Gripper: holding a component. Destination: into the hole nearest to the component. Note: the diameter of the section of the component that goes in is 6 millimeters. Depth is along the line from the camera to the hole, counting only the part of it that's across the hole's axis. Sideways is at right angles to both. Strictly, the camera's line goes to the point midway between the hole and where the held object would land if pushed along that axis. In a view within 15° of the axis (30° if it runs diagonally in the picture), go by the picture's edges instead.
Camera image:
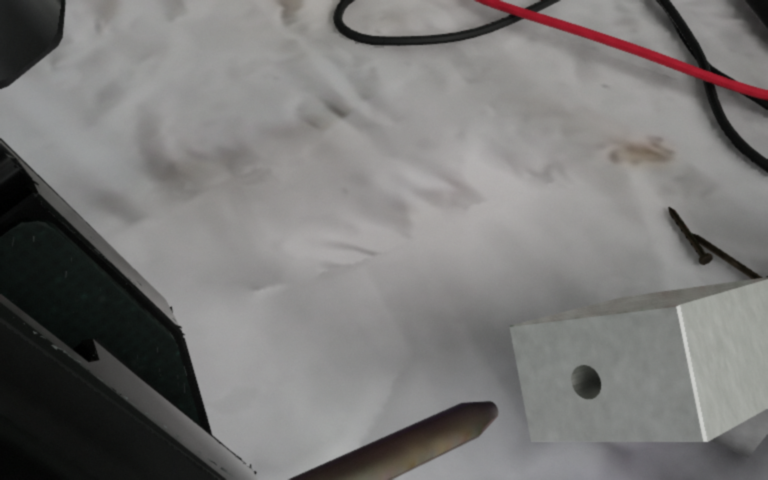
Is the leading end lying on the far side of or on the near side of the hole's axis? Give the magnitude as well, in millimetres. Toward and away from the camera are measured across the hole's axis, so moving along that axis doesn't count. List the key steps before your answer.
Leading end at x=491, y=410, hole at x=586, y=382
Gap along the axis ≈ 32.7 mm
Pushed straight in, it lands at x=598, y=371
Its miss has a component of 16.0 px to the near side
Scale that way ≈ 4.38 px/mm
Offset = 16.0 / 4.38 = 3.7 mm
Final answer: near side, 3.7 mm
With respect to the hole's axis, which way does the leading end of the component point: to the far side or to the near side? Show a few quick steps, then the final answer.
If it were straight, the component would be seen about 41° from end-on
It's seen about 47° from end-on
Its back end leans 47 - 41 = 6° to the far side, so its leading end points to the near side
Final answer: near side
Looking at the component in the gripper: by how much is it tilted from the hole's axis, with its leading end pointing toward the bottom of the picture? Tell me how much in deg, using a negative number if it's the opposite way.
-4
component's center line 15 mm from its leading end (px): x=426, y=440
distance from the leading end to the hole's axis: 3.8 mm
